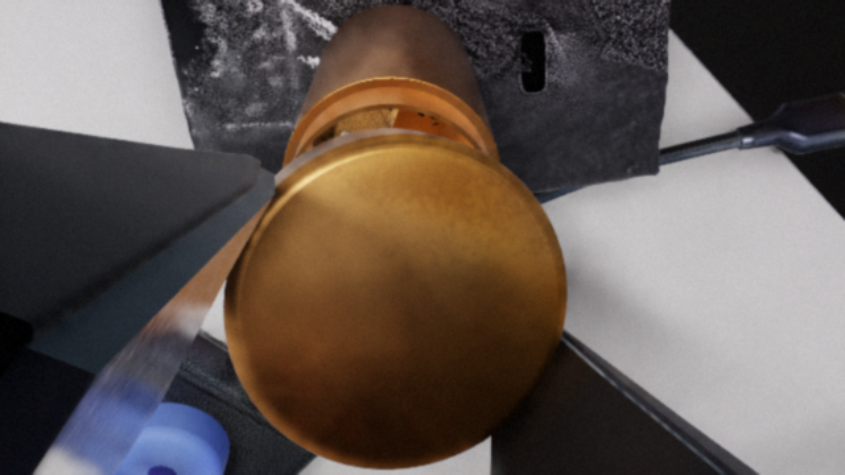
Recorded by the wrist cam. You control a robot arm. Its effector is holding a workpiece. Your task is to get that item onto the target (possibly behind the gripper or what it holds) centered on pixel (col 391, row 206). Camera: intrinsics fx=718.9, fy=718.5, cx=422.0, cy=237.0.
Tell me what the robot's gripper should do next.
Tilt the workpiece's back end 10° to the left and 18° further from the camera, pivoting on its leading end. Move the workpiece 3.8 mm further from the camera. Then guide it straight on.
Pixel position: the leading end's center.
[388, 283]
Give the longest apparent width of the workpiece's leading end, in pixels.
309
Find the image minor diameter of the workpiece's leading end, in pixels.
293
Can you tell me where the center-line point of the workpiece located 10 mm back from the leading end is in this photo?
[405, 311]
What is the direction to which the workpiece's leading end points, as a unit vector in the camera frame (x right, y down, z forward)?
[-0.21, -0.20, 0.96]
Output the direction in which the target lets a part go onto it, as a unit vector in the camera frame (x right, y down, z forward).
[-0.02, -0.48, 0.88]
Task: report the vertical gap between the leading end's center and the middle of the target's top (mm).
26.6
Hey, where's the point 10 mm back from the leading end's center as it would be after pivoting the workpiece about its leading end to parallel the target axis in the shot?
[386, 340]
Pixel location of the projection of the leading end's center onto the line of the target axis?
[388, 313]
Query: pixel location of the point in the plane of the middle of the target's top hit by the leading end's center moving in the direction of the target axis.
[391, 181]
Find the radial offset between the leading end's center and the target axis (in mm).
3.8
